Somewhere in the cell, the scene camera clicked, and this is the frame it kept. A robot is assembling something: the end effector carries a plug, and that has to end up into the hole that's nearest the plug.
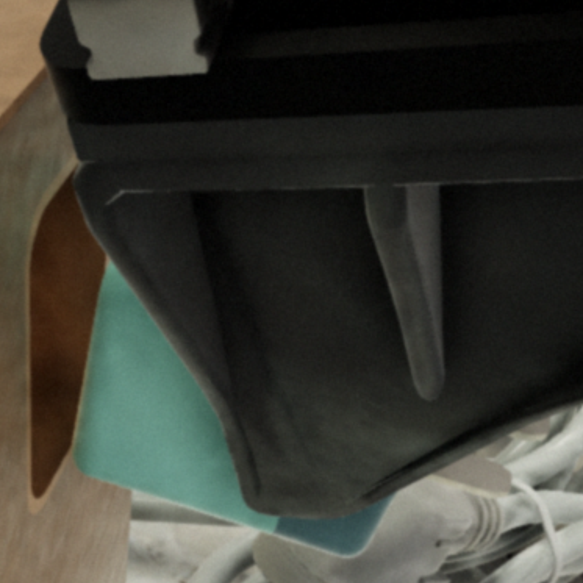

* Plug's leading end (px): (104,326)
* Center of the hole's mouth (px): (70,324)
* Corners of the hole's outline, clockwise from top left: (111,116), (100,393), (31,518), (29,228)
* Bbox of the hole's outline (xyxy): [29, 116, 111, 518]
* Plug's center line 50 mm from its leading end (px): (444,432)
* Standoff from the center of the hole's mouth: 4.4 mm
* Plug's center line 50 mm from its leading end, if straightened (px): (459,401)
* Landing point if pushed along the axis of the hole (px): (75,320)

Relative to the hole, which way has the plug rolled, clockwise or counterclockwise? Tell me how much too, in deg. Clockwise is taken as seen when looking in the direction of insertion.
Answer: Counterclockwise, 9°

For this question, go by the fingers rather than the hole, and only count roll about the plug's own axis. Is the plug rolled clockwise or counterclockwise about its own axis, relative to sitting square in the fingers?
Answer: Clockwise

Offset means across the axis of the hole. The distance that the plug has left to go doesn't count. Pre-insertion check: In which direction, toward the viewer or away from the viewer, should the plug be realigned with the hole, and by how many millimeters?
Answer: Toward the viewer, 2.7 mm

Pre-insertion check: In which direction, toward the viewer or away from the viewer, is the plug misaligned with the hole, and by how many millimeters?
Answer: Away from the viewer, 2.7 mm

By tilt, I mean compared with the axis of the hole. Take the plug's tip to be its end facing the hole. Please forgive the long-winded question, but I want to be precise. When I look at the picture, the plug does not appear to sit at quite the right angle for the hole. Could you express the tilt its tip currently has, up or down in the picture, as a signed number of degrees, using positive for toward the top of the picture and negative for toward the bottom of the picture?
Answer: +5°

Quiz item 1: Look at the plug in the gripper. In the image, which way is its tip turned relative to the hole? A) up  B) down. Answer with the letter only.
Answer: A

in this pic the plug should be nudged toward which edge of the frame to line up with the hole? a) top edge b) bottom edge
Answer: b

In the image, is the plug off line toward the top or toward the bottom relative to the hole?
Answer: Toward the top

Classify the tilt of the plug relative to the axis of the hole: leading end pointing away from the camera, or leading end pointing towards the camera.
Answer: Towards
